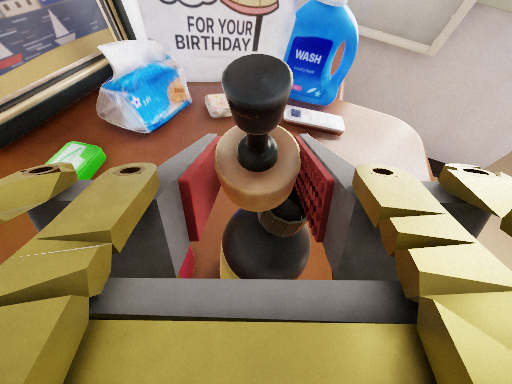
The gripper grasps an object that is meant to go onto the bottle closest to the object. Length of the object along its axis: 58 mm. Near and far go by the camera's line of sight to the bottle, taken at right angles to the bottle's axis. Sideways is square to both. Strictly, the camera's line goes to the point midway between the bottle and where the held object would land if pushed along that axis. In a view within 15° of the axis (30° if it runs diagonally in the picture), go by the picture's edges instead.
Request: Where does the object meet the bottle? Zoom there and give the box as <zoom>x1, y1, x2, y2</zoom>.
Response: <zoom>110, 0, 380, 270</zoom>
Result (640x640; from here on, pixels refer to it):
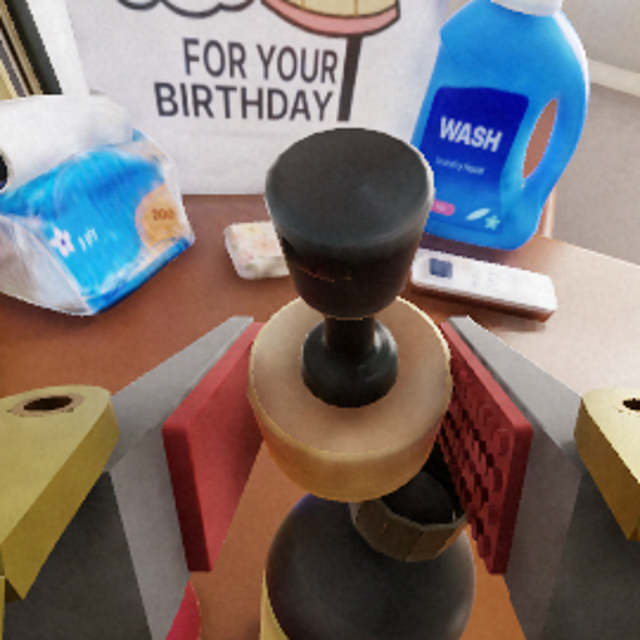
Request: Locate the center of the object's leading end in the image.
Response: (349, 422)
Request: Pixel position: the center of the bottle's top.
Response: (423, 473)
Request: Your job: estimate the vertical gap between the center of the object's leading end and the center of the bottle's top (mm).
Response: 15.1 mm
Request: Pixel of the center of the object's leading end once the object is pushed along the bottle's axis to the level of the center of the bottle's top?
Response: (339, 461)
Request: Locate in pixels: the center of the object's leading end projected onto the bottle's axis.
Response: (442, 436)
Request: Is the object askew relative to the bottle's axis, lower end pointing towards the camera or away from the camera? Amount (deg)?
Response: away, 14°
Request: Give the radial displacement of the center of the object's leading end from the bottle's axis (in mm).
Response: 21.0 mm
